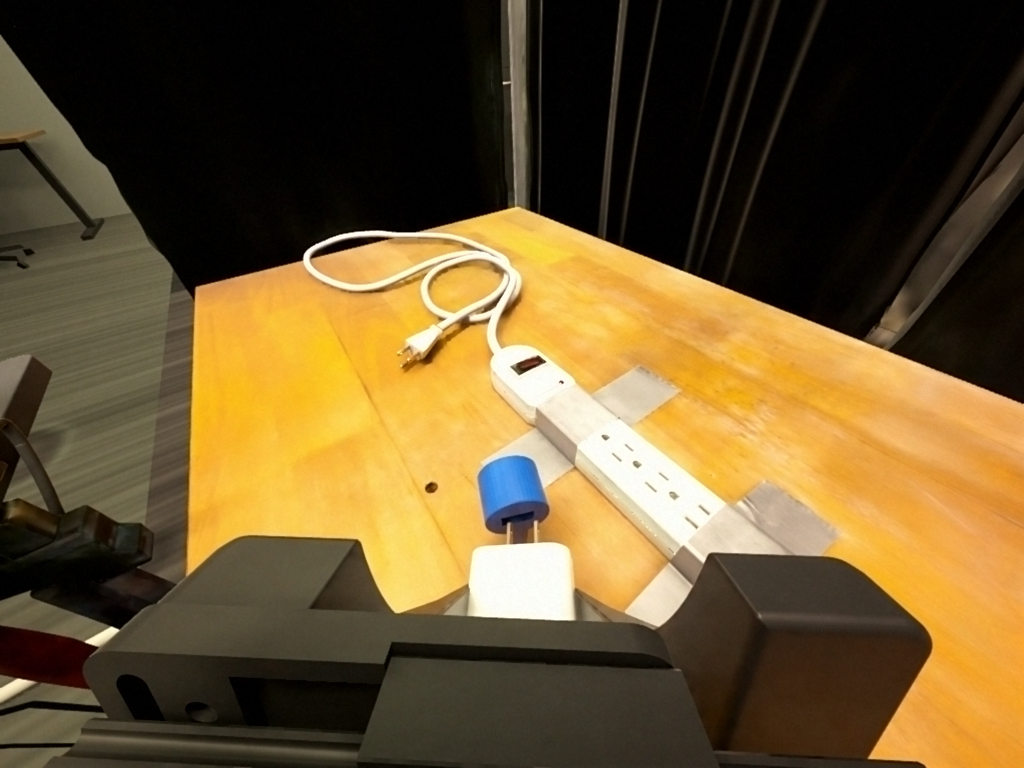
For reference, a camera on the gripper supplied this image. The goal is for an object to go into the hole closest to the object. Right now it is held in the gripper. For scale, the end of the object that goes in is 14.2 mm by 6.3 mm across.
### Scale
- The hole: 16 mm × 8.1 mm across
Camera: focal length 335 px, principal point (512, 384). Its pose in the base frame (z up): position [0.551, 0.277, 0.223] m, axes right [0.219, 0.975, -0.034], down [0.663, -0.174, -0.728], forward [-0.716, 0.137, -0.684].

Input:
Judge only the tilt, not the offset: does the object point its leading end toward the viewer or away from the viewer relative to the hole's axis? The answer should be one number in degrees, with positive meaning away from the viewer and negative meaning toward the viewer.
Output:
4
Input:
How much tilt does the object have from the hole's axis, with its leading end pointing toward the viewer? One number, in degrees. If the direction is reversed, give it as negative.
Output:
-4
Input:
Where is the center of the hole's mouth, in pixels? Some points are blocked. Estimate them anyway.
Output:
(518, 518)
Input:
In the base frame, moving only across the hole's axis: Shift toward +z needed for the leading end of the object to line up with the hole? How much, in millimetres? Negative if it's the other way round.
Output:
0.5
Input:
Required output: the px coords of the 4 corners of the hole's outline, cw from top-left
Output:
(501, 518), (534, 510), (534, 518), (502, 526)
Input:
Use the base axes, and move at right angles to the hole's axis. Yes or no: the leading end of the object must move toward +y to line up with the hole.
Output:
No
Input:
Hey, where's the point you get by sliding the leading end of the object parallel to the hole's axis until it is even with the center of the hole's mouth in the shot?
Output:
(522, 517)
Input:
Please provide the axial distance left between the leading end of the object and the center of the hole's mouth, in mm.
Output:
2.3 mm
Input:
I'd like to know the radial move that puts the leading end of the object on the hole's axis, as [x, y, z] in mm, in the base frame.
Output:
[0.0, -2.1, 0.5]
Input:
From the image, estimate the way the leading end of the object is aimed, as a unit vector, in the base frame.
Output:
[-0.97, 0.26, -0.04]
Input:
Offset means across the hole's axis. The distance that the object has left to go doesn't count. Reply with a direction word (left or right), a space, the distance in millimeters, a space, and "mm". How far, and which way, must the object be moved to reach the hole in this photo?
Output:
left 2.1 mm
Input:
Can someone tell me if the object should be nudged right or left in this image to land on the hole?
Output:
It should be nudged left.
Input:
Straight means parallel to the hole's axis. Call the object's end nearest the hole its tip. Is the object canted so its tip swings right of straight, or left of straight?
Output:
Right
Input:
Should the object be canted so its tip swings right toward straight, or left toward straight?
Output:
Left
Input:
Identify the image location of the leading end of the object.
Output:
(523, 522)
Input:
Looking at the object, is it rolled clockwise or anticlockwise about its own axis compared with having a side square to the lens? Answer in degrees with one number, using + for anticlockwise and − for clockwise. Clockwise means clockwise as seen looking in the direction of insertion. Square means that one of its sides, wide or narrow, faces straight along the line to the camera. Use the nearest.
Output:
12
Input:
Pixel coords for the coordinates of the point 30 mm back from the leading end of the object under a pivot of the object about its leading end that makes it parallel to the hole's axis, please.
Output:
(541, 592)
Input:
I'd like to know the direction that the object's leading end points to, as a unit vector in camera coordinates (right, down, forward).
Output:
[0.04, -0.66, 0.75]
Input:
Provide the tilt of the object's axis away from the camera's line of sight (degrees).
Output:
64°
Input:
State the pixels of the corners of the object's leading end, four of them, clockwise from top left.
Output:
(507, 520), (537, 518), (539, 524), (510, 526)
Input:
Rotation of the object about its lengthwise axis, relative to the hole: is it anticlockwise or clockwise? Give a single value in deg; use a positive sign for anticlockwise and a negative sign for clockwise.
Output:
11
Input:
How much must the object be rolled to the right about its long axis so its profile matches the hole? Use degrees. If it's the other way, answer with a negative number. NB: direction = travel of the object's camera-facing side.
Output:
11
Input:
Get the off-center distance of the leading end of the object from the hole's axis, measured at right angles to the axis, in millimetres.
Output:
2.2 mm
